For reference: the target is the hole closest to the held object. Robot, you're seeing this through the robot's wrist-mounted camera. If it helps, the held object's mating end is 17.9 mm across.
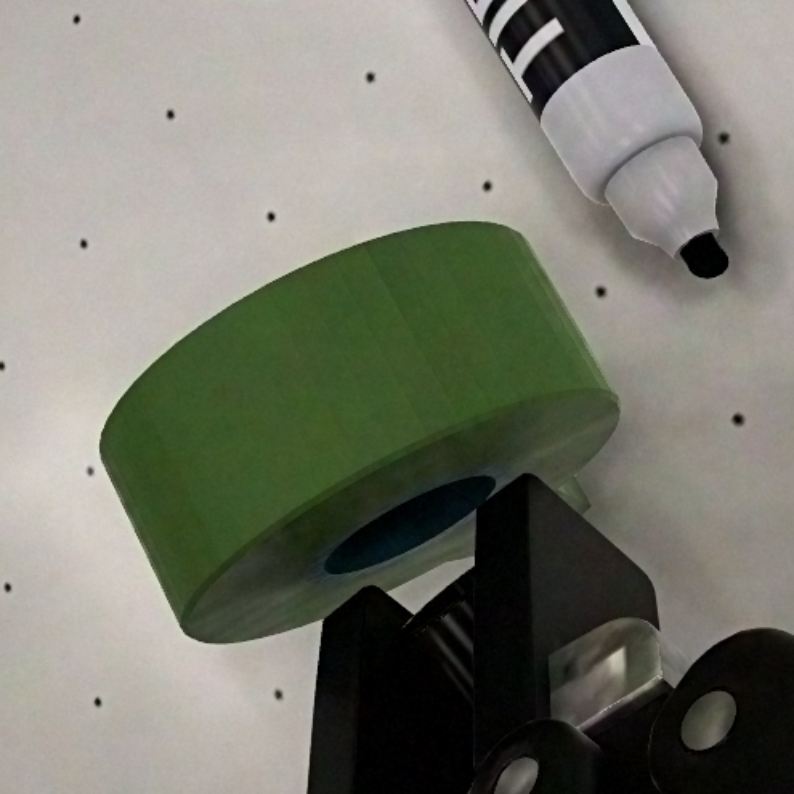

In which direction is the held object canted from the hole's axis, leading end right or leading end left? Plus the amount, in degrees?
left, 11 degrees

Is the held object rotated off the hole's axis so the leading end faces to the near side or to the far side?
near side
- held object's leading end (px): (449, 595)
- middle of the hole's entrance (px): (411, 525)
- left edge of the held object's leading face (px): (388, 644)
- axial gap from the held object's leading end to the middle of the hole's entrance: 8 mm
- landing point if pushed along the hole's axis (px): (412, 525)
